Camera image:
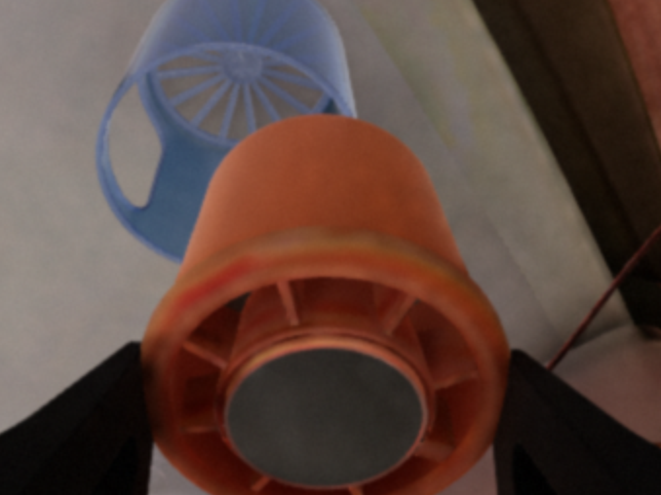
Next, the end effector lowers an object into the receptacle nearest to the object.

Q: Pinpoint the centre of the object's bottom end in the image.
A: (321, 222)
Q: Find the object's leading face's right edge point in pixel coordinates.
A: (437, 228)
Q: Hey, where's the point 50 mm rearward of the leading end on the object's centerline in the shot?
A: (324, 383)
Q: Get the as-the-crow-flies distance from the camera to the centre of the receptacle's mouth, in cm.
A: 15.8 cm
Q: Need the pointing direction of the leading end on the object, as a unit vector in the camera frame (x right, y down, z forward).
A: [-0.02, -0.51, 0.86]
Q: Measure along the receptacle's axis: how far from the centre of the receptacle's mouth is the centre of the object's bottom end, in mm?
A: 4.4 mm
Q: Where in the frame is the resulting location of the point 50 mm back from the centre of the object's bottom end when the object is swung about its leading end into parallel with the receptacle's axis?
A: (331, 404)
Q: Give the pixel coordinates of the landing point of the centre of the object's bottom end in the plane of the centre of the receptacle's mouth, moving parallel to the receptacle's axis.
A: (320, 211)
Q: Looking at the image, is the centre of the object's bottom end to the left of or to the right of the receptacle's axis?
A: right
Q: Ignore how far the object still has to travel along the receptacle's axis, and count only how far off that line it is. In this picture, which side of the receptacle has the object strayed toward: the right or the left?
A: It has strayed toward the right.
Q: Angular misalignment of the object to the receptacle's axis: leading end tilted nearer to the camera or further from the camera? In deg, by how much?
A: further, 6°
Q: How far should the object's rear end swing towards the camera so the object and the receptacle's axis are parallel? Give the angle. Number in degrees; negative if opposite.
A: -6
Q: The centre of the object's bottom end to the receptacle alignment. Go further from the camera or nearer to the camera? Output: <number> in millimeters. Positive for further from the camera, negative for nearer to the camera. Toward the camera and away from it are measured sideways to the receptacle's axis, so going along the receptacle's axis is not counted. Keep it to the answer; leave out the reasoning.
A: -9.8
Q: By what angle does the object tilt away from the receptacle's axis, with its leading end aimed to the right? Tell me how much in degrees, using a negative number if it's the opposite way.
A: 2
